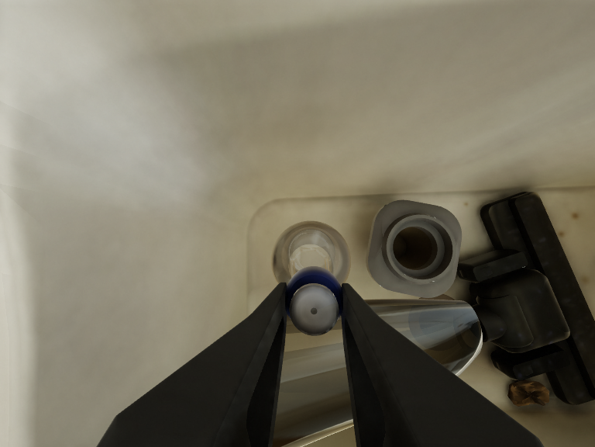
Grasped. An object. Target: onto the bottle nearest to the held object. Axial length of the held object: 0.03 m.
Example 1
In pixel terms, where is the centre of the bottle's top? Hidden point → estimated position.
x=309, y=268

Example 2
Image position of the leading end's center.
x=313, y=293

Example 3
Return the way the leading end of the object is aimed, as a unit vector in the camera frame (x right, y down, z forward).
[0.07, 0.07, 1.00]

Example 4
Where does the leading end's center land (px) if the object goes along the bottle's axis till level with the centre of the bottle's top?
x=313, y=291

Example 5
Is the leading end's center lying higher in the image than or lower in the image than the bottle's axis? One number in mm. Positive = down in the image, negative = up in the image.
11.6

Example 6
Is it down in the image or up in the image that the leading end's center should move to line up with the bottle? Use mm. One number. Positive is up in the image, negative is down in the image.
11.6

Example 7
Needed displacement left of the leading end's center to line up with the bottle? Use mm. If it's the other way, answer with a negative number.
2.0
